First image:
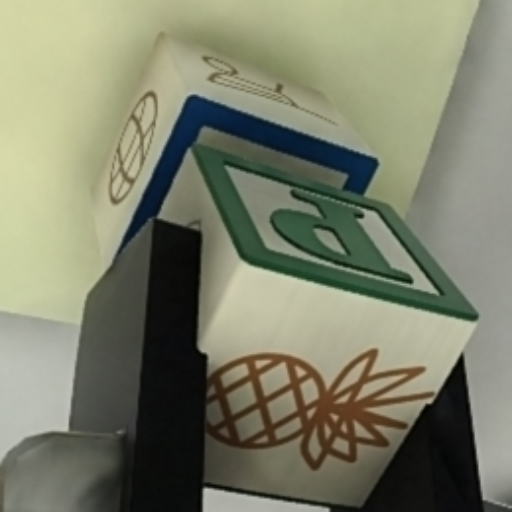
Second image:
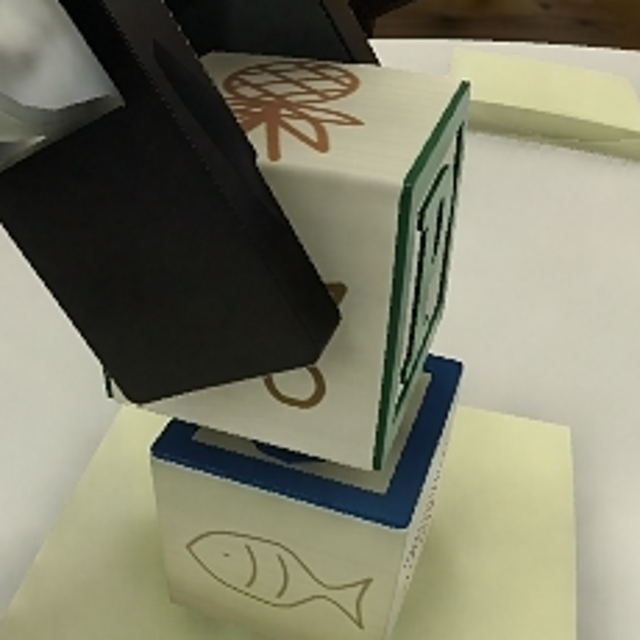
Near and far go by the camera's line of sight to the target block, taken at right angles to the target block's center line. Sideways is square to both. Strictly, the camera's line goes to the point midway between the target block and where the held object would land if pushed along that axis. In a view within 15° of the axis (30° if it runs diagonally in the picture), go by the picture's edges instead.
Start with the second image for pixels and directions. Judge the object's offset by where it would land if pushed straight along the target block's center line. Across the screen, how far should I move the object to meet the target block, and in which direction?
4 mm to the right
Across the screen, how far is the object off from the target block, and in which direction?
4 mm to the left
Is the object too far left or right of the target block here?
left
